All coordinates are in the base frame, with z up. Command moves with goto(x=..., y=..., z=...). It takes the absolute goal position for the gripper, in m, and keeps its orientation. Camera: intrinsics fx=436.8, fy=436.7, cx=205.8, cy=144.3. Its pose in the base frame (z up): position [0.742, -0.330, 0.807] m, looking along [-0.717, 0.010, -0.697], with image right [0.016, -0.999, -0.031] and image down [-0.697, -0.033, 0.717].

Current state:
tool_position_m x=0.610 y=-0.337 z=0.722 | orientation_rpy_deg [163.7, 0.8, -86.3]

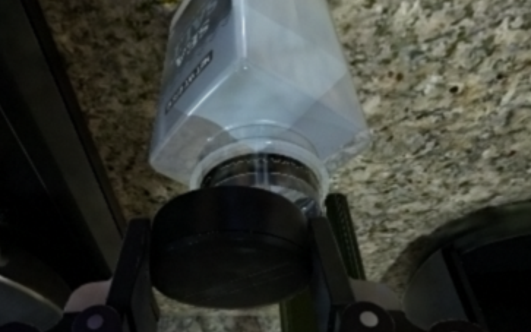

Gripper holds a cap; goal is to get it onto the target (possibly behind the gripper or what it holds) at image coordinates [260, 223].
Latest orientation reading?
[163.7, 0.8, -86.3]
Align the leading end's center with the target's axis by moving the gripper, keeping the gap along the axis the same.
goto(x=0.604, y=-0.349, z=0.722)
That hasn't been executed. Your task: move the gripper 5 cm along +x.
goto(x=0.660, y=-0.337, z=0.722)
